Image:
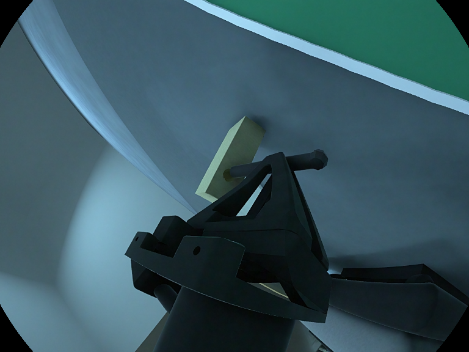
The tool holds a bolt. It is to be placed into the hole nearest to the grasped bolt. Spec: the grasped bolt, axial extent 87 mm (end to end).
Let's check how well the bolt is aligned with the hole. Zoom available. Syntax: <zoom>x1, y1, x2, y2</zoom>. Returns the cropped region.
<zoom>190, 140, 290, 240</zoom>
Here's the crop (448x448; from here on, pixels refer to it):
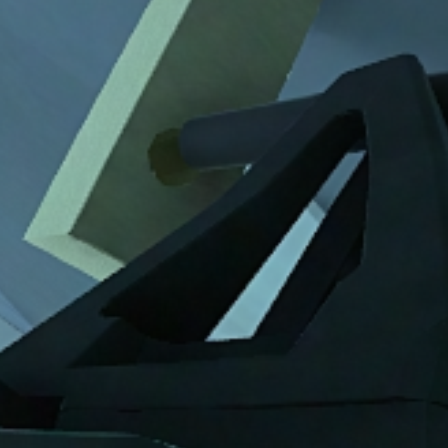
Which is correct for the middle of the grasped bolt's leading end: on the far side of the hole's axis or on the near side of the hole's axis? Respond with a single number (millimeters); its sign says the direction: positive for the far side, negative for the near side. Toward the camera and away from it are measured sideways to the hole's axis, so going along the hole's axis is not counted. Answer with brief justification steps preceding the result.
Leading end at [198, 143], hole at [176, 158]
Gap along the axis ≈ 8.0 mm
Pushed straight in, it lands at [183, 148]
Its miss has a component of 9.4 px to the far side
Scale that way ≈ 4.31 px/mm
Offset = 9.4 / 4.31 = 2.2 mm
Answer: 2.2
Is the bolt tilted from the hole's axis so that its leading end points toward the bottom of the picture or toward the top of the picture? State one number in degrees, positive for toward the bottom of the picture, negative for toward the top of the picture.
-6
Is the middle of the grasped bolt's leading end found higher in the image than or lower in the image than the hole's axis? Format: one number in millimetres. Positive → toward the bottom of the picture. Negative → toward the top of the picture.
-1.4
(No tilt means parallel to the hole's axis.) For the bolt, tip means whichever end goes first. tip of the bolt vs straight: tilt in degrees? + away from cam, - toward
-18°
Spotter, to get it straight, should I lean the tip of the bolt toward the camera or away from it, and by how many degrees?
Away from the camera, 18°
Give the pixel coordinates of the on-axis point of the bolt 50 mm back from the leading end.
[404, 112]
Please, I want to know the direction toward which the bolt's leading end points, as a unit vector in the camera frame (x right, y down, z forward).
[-0.68, 0.09, 0.73]
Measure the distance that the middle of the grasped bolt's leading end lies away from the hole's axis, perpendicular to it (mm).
2.6 mm
